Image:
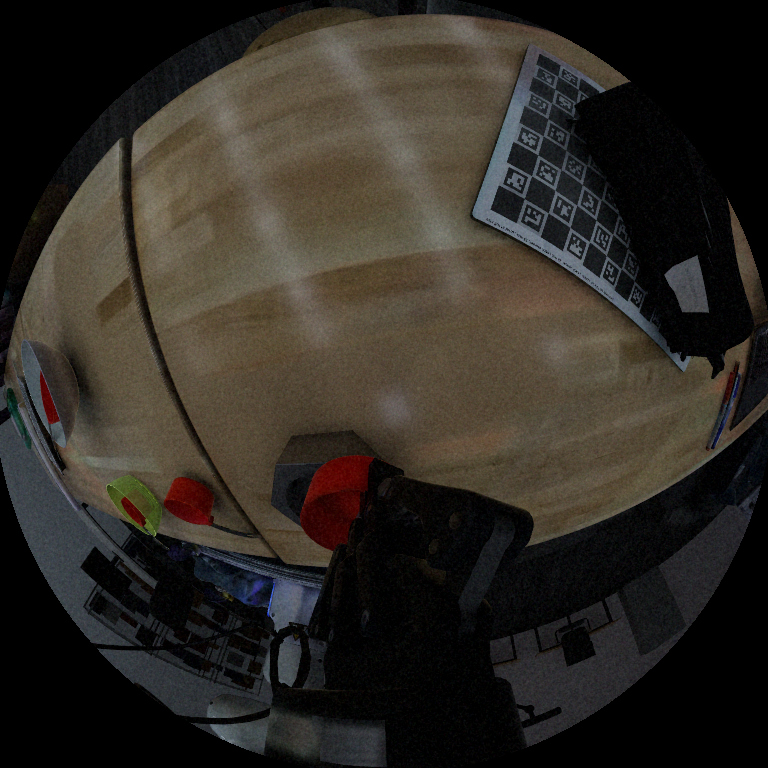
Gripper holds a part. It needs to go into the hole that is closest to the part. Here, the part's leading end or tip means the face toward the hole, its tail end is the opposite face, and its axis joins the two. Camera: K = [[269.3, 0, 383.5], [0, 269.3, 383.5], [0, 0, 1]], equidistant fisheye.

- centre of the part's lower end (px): (359, 490)
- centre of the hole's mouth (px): (327, 506)
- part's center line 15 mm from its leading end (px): (358, 505)
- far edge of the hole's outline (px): (323, 529)
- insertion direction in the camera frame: [0.06, -0.41, 0.91]
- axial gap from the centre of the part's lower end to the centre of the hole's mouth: 4.2 mm
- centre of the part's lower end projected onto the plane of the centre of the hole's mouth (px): (360, 486)
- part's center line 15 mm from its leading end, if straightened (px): (356, 505)
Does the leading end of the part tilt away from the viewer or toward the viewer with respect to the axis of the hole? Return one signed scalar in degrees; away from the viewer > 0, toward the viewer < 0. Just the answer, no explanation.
2
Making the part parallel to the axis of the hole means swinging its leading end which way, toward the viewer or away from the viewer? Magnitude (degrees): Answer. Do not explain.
2 deg toward
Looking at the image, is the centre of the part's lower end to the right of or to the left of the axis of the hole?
right
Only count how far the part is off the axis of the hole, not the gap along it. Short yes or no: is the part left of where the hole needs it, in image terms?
No
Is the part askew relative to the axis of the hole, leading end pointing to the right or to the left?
left
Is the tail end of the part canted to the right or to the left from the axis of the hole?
right
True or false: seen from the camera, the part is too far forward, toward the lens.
True
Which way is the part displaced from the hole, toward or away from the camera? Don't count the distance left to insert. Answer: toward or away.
toward
